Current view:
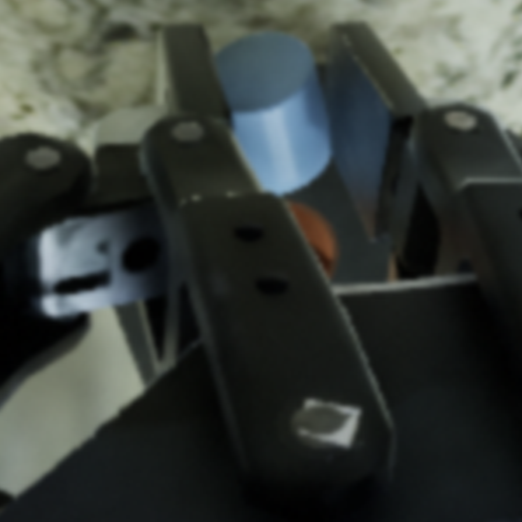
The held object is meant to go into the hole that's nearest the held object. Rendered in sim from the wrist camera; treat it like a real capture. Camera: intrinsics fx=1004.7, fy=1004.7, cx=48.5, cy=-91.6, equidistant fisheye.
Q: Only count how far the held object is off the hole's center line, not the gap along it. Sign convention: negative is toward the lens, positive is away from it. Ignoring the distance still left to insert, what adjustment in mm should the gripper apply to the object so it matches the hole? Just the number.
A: -10.3

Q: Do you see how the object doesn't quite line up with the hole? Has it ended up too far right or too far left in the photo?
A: It's ended up too far right.

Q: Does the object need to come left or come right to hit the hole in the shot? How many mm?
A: Left, 4.5 mm
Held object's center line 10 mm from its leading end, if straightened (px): (268, 116)
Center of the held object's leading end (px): (276, 152)
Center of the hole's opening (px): (273, 255)
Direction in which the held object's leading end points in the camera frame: [0.32, 0.83, 0.46]
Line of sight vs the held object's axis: 45°
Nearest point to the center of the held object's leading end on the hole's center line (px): (261, 204)
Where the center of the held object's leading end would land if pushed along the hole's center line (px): (287, 206)
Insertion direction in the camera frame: [0.29, 0.77, 0.57]
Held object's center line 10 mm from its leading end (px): (265, 112)
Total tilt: 8°
